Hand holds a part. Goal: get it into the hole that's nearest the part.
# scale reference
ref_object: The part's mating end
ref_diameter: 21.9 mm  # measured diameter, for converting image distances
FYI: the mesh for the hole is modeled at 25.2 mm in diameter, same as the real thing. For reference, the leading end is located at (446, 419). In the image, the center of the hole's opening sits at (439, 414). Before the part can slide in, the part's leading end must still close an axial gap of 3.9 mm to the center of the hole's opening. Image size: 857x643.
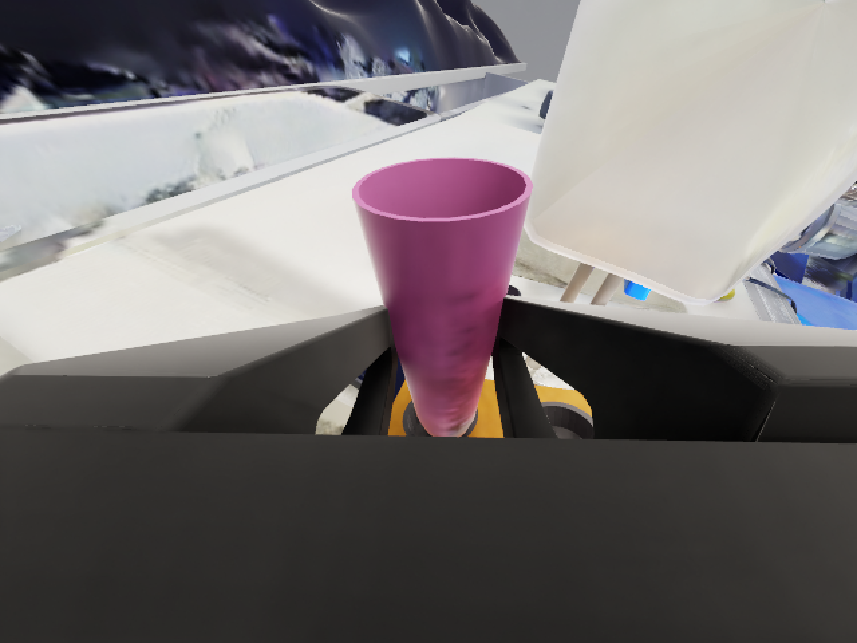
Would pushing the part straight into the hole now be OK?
Not yet. Swing the part's tail end 7° left and 6° to the far side, pivoting on its leading end. Shift the part 2 mm left and 6 mm to the far side. Then slide it straight in.
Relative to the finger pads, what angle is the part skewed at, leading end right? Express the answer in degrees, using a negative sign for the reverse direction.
1
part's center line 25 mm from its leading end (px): (445, 374)
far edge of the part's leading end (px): (441, 399)
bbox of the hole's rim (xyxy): [407, 390, 472, 443]
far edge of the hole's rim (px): (434, 391)
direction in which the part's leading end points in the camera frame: [0.04, 0.76, 0.65]
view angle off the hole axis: 39°
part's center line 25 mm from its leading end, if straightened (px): (434, 370)
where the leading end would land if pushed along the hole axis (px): (447, 425)
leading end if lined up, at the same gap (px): (438, 408)
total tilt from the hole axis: 9°
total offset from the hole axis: 6 mm
